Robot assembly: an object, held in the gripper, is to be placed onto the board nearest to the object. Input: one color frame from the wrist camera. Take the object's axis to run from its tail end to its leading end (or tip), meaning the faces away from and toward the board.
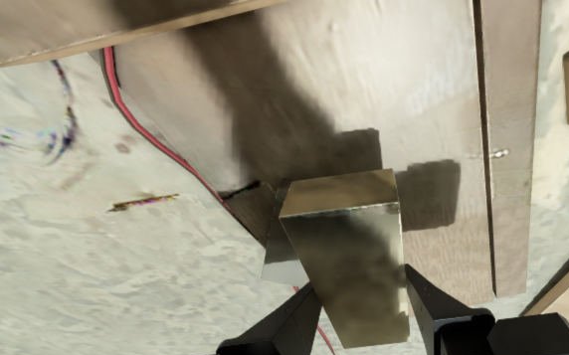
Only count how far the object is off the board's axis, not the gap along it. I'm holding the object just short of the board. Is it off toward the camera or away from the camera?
It's off toward the camera.

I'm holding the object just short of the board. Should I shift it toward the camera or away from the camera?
I should shift it away from the camera.

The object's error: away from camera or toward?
Toward the camera.

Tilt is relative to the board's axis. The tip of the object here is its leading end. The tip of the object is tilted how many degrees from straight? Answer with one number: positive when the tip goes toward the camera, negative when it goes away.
+2°

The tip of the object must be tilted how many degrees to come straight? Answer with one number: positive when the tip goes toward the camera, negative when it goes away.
-2°

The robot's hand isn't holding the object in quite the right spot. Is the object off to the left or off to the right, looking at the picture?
It's off to the left.
